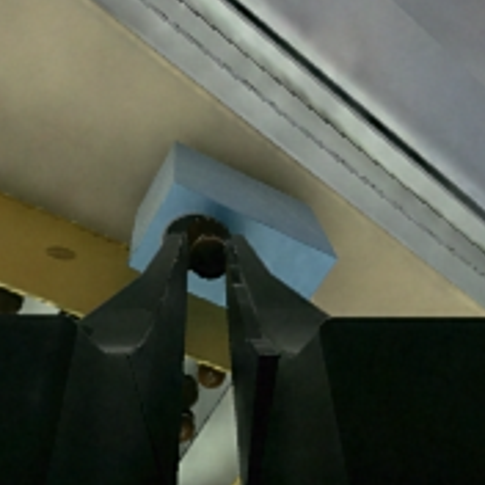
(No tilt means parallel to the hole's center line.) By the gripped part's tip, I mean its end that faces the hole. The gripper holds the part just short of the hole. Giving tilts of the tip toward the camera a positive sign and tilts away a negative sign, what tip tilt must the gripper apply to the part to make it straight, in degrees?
+18.2°

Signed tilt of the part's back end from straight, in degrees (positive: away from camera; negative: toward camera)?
-18.2°

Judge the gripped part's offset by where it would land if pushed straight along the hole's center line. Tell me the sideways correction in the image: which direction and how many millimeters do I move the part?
Left, 4.1 mm

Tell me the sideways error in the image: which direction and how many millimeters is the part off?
Right, 4.1 mm

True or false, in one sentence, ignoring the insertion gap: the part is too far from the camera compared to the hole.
False, it is not too far from the camera.

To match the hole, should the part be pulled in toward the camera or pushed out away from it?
Pushed out

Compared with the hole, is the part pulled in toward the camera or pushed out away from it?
Pulled in
